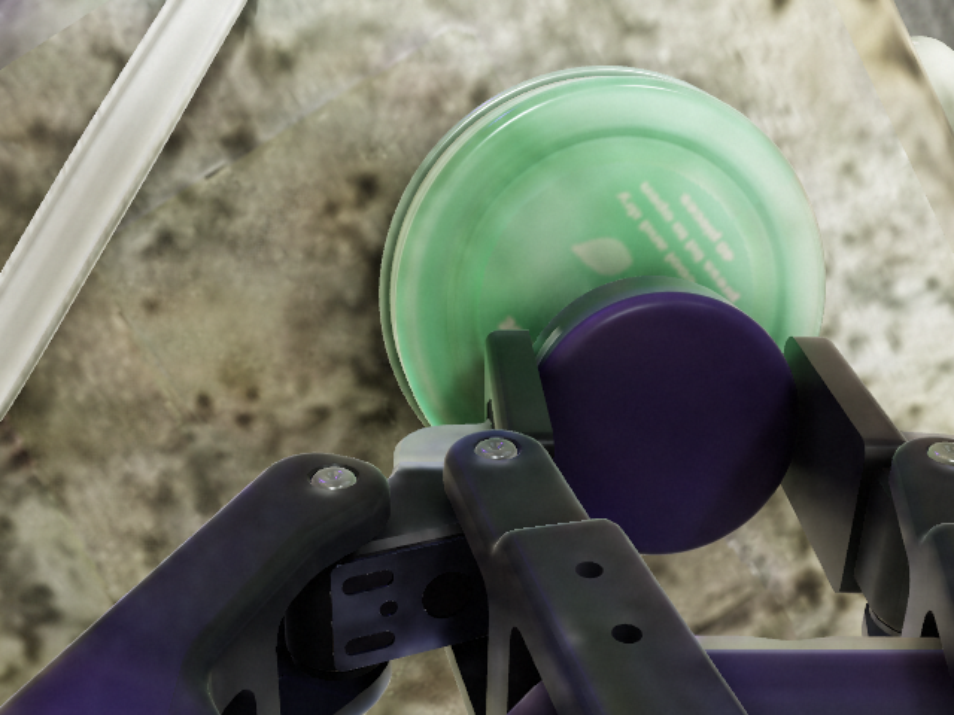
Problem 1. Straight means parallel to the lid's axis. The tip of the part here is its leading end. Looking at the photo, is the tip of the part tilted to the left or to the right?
To the right.

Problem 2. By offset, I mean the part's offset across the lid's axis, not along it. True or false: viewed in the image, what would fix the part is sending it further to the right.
False

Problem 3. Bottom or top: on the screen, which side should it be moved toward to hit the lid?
top
